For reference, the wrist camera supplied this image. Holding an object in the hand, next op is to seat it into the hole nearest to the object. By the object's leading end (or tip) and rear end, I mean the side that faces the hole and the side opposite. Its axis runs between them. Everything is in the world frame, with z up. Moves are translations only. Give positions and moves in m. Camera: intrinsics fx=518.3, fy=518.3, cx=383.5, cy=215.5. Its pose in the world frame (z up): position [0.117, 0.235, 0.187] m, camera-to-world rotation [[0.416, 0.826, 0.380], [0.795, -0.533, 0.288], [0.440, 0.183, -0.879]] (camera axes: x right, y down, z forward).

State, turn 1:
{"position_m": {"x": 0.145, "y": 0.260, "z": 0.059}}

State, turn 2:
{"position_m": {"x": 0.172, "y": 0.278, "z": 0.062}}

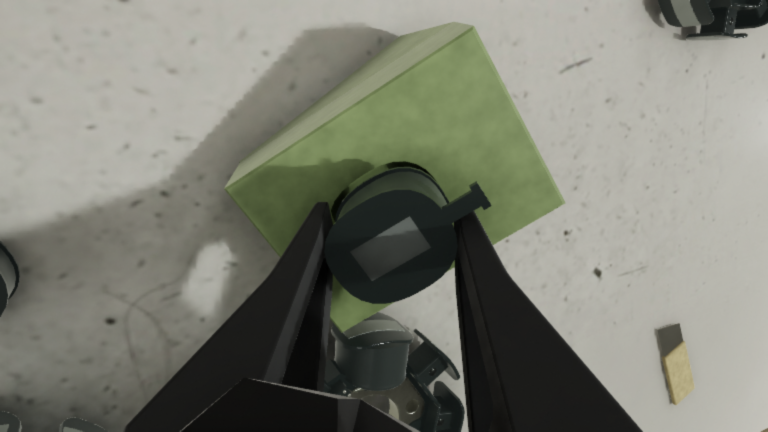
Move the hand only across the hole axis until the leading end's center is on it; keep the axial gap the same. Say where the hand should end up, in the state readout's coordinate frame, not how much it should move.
{"x": 0.176, "y": 0.276, "z": 0.061}
